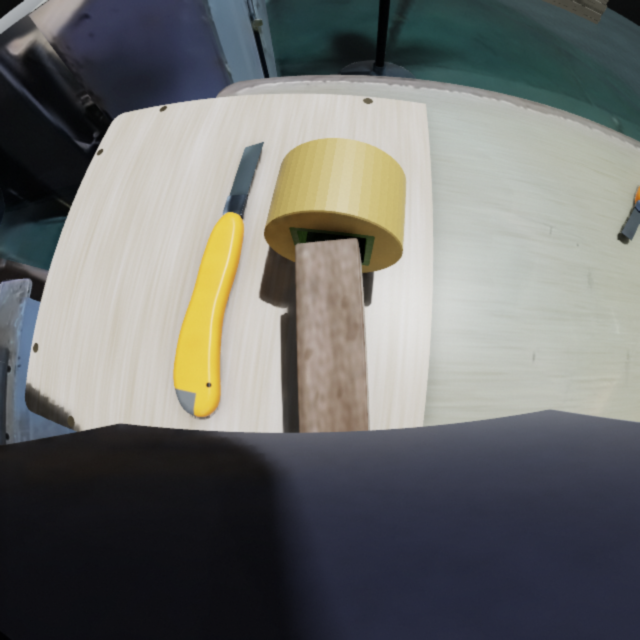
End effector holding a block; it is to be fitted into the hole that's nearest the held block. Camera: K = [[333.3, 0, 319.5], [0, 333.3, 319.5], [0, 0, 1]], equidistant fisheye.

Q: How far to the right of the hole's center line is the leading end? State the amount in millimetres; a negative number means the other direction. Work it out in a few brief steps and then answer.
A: Leading end at (329, 250), hole at (332, 247)
Gap along the axis ≈ 5.7 mm
Pushed straight in, it lands at (331, 241)
Its miss has a component of 2.1 px to the left
Scale that way ≈ 1.85 px/mm
Offset = 2.1 / 1.85 = 1.1 mm
Answer: -1.1
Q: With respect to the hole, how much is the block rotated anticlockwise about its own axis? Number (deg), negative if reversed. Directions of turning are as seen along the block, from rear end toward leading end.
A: 6
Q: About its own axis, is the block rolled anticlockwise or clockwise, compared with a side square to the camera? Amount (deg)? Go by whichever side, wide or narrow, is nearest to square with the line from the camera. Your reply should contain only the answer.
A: 7° anticlockwise
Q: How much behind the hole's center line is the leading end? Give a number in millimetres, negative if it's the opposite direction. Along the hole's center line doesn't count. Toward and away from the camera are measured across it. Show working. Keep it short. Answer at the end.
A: Leading end at (329, 250), hole at (332, 247)
Gap along the axis ≈ 5.7 mm
Pushed straight in, it lands at (331, 241)
Its miss has a component of 6.3 px toward the viewer
Scale that way ≈ 0.77 px/mm
Offset = 6.3 / 0.77 = 8.2 mm
Answer: -8.2
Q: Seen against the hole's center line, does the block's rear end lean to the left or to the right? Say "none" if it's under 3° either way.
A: Right
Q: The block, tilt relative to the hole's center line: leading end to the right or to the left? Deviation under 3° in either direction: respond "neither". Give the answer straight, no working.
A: Left
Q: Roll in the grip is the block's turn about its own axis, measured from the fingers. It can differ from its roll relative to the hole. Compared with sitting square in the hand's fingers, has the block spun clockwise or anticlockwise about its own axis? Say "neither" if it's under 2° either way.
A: Anticlockwise
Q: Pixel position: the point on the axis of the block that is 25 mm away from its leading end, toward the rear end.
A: (332, 297)
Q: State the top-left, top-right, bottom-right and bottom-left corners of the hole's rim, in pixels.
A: (296, 230), (367, 238), (363, 263), (303, 256)
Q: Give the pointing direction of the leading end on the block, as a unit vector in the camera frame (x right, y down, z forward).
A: [-0.03, -0.98, 0.19]
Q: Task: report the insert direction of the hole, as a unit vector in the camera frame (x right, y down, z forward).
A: [0.15, -0.97, 0.20]
